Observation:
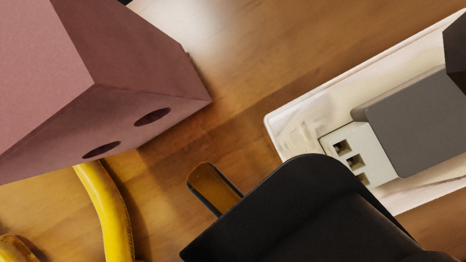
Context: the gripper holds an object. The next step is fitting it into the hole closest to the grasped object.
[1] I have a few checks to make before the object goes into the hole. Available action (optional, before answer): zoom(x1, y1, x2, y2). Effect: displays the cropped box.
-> zoom(60, 70, 240, 250)
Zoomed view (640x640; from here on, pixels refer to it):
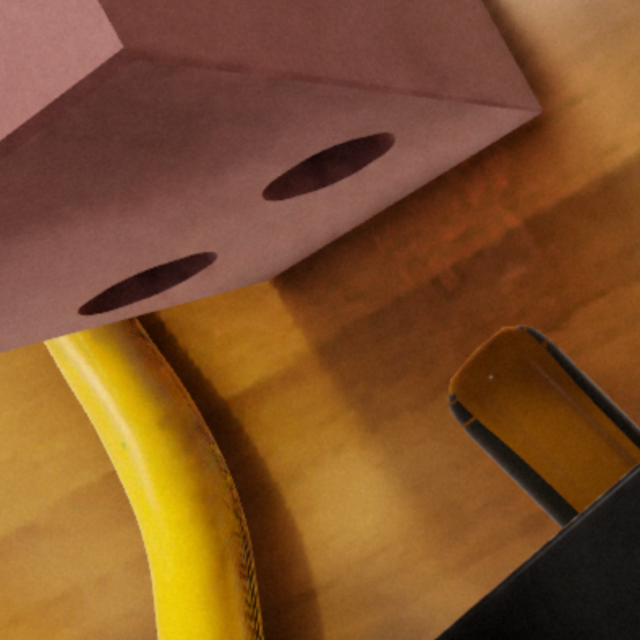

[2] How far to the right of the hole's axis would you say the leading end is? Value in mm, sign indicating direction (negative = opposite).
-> 4.6

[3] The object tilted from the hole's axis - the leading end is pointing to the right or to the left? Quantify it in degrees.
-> Left, 15.6 degrees

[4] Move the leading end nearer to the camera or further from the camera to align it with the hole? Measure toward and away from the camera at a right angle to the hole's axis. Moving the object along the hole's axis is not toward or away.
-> Nearer

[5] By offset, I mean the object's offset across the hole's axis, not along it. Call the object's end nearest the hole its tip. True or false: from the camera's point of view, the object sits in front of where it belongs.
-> False

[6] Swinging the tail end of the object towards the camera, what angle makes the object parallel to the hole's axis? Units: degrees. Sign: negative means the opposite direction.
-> 0.8
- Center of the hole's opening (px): (331, 167)
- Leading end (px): (474, 350)
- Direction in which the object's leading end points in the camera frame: [-0.69, -0.72, -0.07]
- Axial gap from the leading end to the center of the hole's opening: 30.0 mm
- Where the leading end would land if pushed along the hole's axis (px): (366, 154)
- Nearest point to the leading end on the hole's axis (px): (442, 369)
